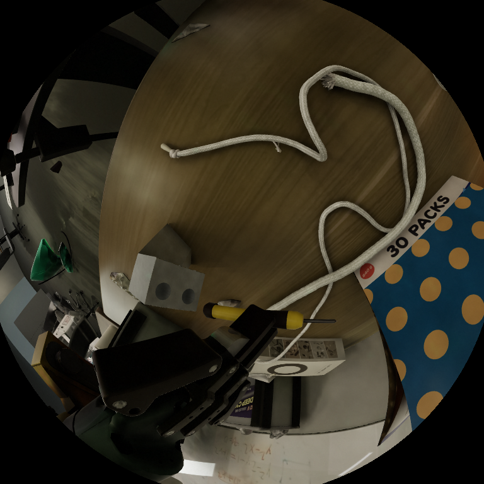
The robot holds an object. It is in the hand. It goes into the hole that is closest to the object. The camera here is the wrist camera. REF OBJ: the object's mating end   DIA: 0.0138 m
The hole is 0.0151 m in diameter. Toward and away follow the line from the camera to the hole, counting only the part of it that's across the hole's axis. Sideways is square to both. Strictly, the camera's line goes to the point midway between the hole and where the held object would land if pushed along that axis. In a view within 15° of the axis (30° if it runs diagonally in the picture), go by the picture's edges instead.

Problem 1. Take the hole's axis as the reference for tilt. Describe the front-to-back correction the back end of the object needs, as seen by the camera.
Leaning toward the camera
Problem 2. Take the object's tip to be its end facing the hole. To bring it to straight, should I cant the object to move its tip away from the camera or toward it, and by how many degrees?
Tip away from the camera, 11°
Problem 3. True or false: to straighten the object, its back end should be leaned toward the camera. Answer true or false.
true
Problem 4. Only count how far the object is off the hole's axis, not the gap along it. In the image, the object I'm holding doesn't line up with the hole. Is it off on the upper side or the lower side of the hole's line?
lower
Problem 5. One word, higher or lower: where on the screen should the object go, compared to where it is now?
higher
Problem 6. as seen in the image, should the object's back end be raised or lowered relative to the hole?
it should be lowered.
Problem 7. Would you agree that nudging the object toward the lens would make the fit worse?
No
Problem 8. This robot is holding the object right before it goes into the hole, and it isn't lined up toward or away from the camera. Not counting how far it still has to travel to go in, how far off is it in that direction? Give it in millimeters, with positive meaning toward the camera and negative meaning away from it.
-5 mm
